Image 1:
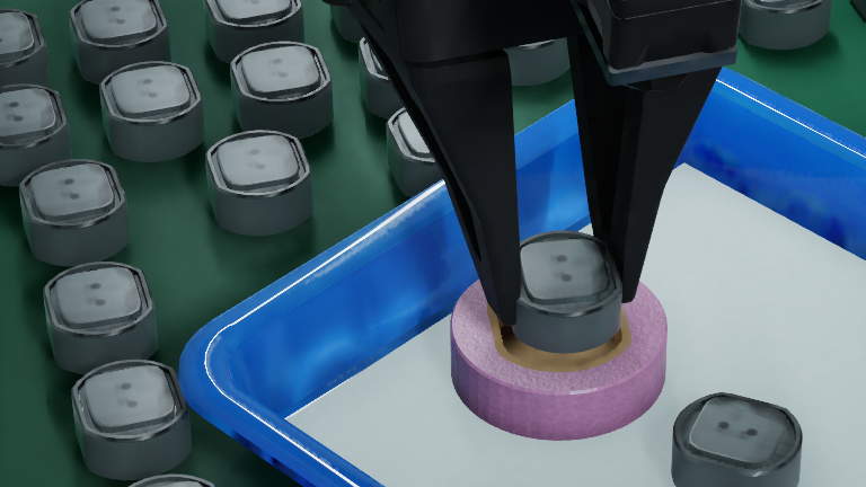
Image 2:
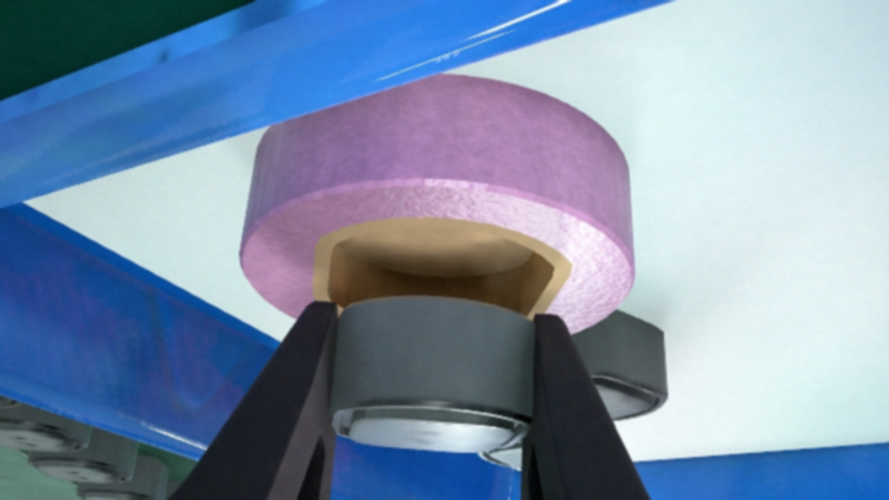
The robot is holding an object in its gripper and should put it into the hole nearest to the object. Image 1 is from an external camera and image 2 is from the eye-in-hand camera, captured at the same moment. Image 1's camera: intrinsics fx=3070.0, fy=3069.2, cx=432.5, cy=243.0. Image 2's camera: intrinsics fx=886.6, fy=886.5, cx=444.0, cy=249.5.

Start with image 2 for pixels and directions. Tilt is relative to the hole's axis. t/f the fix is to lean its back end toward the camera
true
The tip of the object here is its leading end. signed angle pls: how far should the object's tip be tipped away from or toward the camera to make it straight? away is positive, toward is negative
+5°
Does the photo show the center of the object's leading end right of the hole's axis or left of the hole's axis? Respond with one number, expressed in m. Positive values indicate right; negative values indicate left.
+0.0001
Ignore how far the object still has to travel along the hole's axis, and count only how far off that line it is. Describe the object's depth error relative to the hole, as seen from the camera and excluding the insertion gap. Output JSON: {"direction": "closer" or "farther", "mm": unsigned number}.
{"direction": "farther", "mm": 2.7}
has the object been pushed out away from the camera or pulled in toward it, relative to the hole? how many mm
pushed out away from the camera, 2.7 mm
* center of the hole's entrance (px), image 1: [558, 322]
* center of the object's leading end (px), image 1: [562, 313]
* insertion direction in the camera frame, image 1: [0.02, 0.79, 0.61]
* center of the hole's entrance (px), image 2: [436, 284]
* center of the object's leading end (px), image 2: [434, 327]
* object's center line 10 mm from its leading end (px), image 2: [430, 406]
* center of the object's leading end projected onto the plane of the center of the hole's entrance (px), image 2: [436, 293]
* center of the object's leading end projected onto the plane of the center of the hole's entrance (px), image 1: [562, 329]
